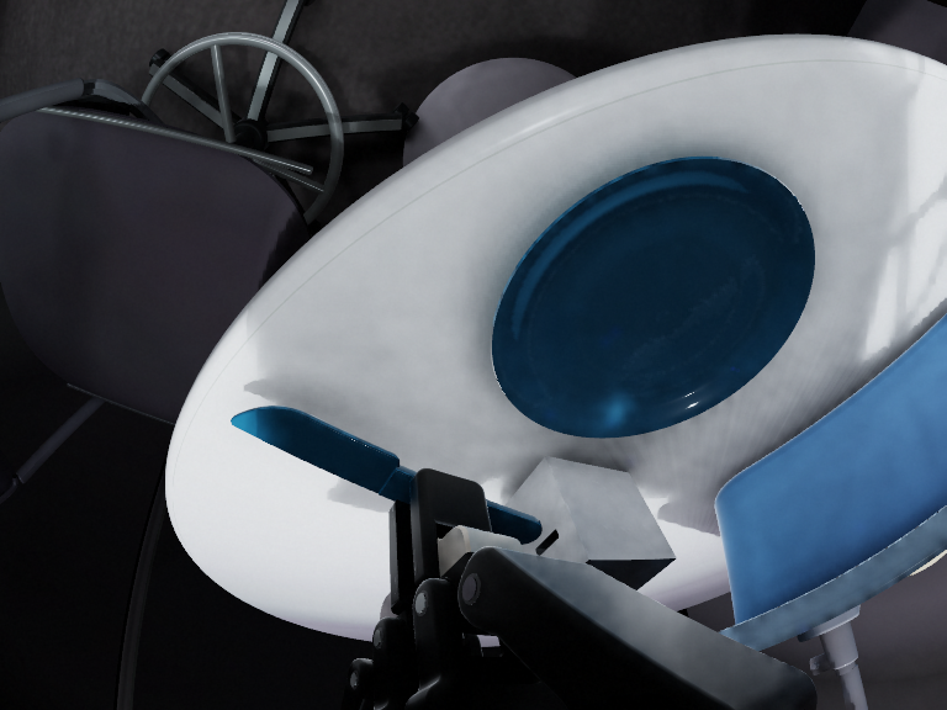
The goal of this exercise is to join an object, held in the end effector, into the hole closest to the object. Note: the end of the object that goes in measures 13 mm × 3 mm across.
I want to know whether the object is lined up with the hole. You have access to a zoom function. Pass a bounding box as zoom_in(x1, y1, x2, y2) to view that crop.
zoom_in(470, 490, 600, 620)
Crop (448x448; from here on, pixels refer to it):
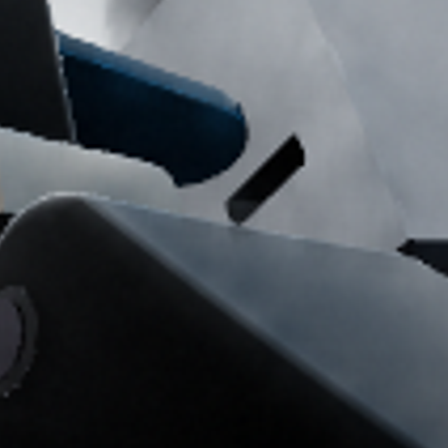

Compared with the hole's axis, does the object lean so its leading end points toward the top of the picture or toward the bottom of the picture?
down

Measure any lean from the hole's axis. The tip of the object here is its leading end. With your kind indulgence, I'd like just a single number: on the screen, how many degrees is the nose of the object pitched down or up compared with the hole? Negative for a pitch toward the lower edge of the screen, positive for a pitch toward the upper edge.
-11.0°

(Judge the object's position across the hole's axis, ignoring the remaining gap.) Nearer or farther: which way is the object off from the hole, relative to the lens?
Nearer

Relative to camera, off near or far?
Near

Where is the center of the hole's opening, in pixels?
[264, 182]

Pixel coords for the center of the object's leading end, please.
[233, 155]

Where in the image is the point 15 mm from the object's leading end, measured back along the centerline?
[109, 112]

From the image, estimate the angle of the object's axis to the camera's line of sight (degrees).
56.1°

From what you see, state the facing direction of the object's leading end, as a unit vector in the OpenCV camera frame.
[0.85, 0.45, 0.28]

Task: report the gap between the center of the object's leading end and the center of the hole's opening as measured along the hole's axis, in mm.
9.8 mm

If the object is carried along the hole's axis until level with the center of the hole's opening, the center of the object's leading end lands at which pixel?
[308, 161]
